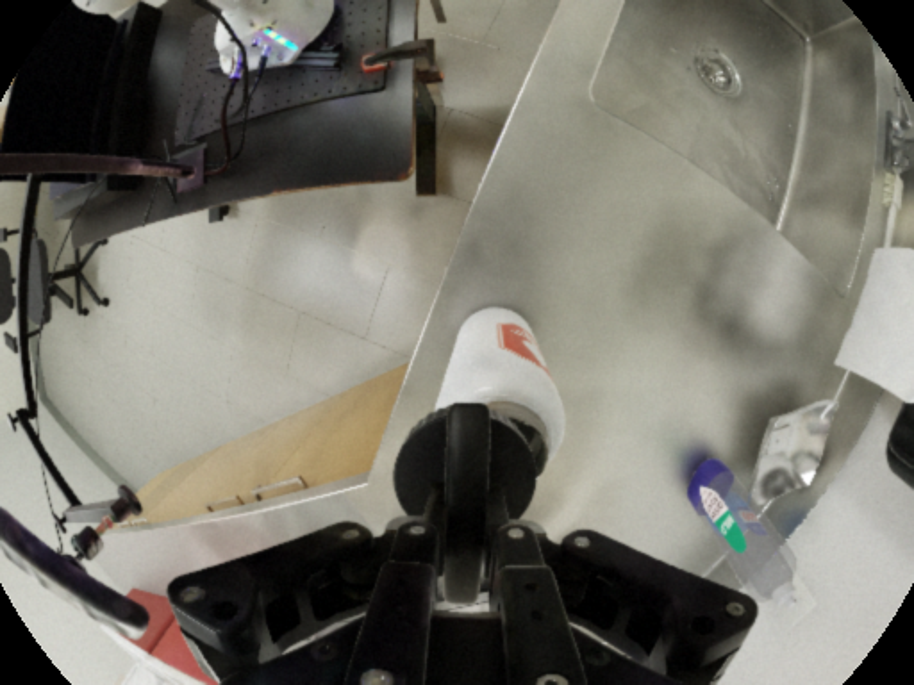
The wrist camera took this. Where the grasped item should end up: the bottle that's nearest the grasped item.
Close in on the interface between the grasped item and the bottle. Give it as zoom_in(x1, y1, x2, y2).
zoom_in(300, 325, 660, 685)
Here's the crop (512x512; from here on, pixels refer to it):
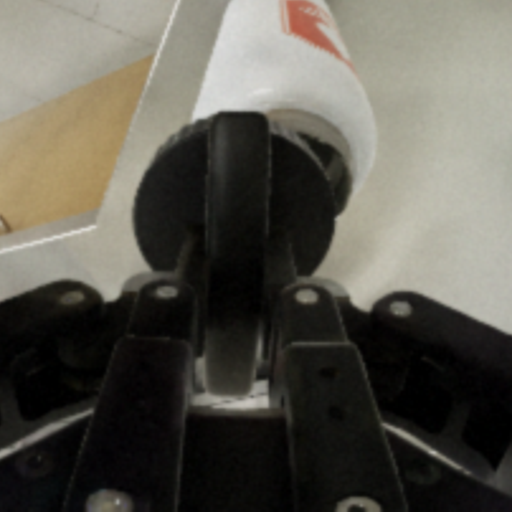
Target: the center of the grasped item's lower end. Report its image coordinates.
(234, 202)
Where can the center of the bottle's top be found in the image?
(284, 190)
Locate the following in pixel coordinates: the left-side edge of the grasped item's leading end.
(140, 198)
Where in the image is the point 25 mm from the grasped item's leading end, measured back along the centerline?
(234, 230)
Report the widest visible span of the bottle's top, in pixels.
139
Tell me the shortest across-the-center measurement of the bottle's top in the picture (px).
111
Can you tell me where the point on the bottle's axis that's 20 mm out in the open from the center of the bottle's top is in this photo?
(285, 220)
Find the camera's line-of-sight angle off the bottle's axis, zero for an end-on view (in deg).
35
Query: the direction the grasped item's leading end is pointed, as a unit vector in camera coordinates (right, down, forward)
[0.01, -0.03, 1.00]
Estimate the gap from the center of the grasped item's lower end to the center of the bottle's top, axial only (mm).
21
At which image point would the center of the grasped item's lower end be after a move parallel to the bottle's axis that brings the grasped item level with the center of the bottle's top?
(237, 171)
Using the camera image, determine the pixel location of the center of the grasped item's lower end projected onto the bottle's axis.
(285, 222)
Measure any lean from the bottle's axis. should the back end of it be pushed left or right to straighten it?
left
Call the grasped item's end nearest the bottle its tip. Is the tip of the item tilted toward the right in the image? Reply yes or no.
no
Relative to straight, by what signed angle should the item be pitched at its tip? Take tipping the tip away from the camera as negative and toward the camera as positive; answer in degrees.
+15°
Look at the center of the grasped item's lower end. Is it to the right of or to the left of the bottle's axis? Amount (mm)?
19 mm left
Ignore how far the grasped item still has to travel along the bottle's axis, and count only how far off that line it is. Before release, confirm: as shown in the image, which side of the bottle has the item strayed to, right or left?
Left
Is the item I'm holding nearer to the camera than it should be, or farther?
It's nearer than it should be.
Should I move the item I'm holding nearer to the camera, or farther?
I should move it farther.
